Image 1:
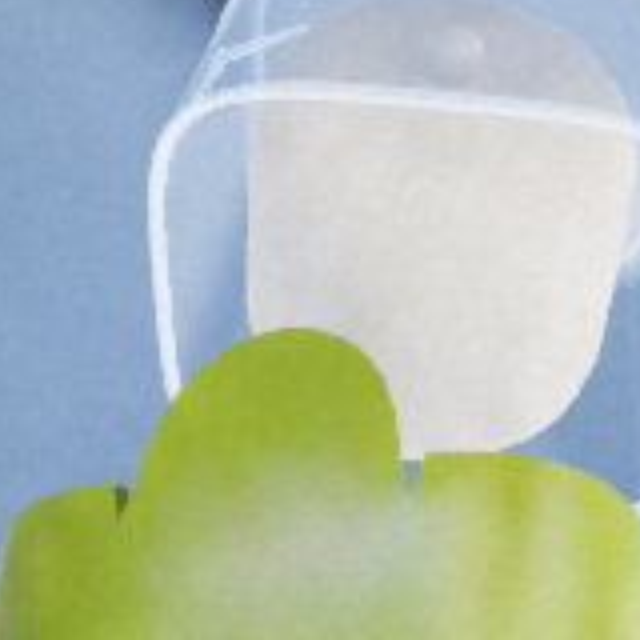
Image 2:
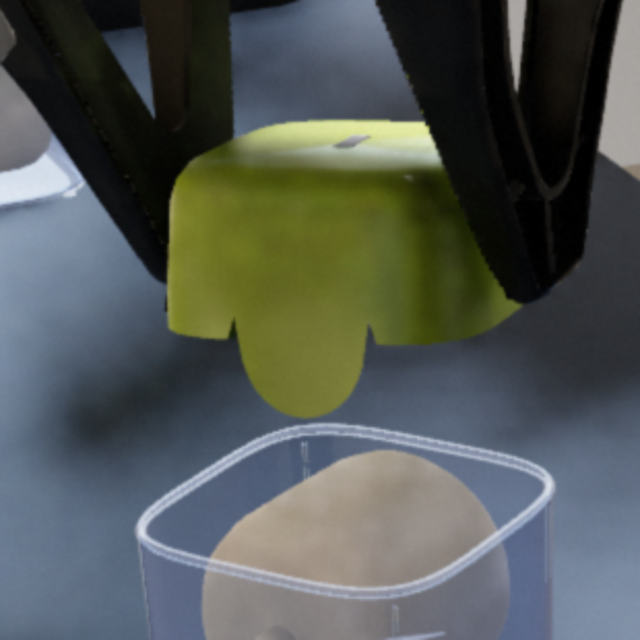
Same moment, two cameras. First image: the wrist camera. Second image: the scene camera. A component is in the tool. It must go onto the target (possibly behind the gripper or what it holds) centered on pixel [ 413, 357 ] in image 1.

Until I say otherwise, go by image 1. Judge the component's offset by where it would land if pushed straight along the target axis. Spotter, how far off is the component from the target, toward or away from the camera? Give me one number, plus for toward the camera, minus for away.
-2.4 mm
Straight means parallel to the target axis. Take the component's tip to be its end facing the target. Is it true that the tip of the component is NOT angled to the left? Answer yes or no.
no
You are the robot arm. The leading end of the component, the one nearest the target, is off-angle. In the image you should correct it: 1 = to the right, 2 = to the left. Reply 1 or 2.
1
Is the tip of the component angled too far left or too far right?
Too far left
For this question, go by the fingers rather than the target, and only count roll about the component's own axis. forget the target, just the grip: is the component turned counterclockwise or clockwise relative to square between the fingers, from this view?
counterclockwise
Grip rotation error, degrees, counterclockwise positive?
+15°
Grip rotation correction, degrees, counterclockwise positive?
-15°
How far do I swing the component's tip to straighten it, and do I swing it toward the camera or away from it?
8°, away from the camera
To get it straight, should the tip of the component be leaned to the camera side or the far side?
Lean it 8° to the far side.
